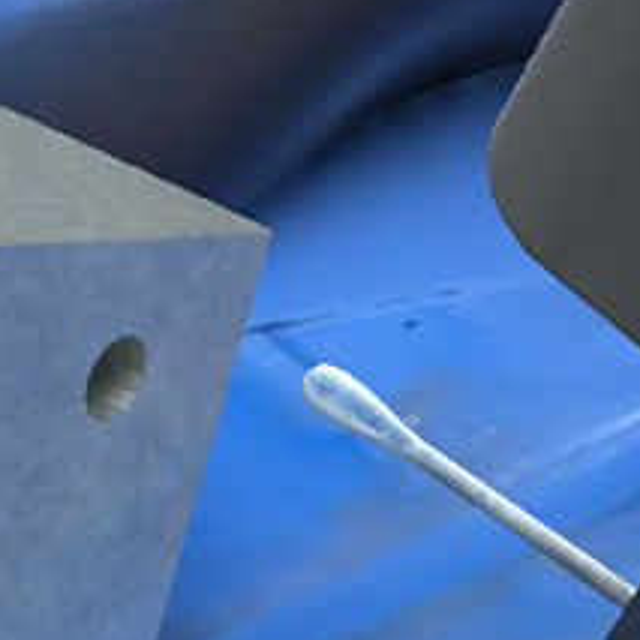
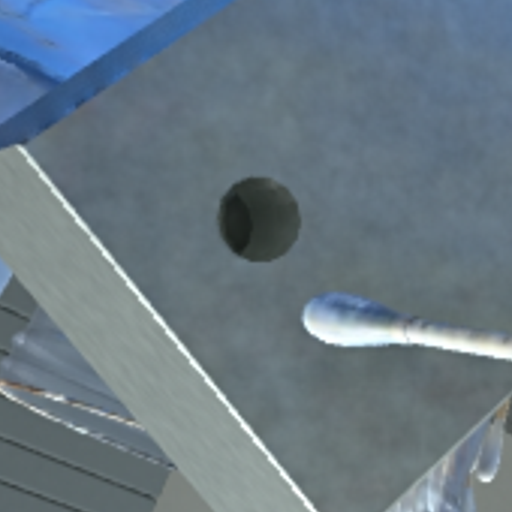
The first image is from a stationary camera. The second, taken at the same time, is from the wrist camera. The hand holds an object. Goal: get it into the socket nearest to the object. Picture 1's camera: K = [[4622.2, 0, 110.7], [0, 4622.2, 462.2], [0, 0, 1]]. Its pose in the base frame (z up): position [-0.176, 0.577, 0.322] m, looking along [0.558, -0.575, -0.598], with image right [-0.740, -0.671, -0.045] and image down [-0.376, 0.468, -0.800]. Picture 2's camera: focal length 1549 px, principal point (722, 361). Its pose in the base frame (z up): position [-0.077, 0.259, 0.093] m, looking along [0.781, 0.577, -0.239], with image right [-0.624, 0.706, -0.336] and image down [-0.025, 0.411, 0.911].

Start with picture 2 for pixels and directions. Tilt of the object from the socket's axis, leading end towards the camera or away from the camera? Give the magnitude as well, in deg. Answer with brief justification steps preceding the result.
If it were straight, the object would be seen about 24° from end-on
It's seen about 34° from end-on
Its tail end leans 34 - 24 = 10° away from the camera, so its leading end points towards the camera
=> Towards, 10°
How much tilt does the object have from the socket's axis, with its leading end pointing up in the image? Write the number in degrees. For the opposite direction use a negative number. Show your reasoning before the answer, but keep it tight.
Leading end at (314, 313)
20 mm back along its center line: (453, 337)
If it were straight, that would be at (418, 314)
The difference has a component of 26.7 px down in the image
At about 12.37 px/mm, that's 26.7 / 12.37 = 2.2 mm
Its tail end leans asin(2.2 / 20) = 6° that way, so its leading end points up in the image
=> 6
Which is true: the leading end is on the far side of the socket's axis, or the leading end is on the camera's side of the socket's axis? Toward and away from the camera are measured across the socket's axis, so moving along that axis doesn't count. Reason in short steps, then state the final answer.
Picture 2: leading end at (314, 313), socket at (260, 219)
Picture 1: leading end at (311, 377), socket at (116, 378)
Let g be the gap along the axis, d the offset away from picture 2's camera, and s the offset downward in picture 2
s ≈ 9.4 mm
In picture 2 it looks 3.4 mm out along the axis: 0.38 g + 0.92 d - 0.07 s = 3.4
In picture 1 it looks 16.3 mm out along the axis: 0.83 g - 0.15 d - 0.54 s = 16.3
Solving: g = 24.7 mm, d = -5.8 mm
=> Camera's side
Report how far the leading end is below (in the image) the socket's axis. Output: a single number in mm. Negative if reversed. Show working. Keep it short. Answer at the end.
Leading end at (314, 313), socket at (260, 219)
Gap along the axis ≈ 25.0 mm
Pushed straight in, it lands at (212, 313)
Its miss has a component of 91.2 px down in the image
Scale that way ≈ 9.69 px/mm
Offset = 91.2 / 9.69 = 9.4 mm
=> 9.4
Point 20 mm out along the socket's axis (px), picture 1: (270, 454)
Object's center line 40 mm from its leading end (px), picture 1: (596, 574)
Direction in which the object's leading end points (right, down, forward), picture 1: [-0.60, -0.45, 0.67]
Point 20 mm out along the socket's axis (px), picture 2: (342, 209)
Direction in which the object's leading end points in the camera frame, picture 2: [-0.74, -0.12, 0.66]
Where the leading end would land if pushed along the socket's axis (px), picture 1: (113, 283)
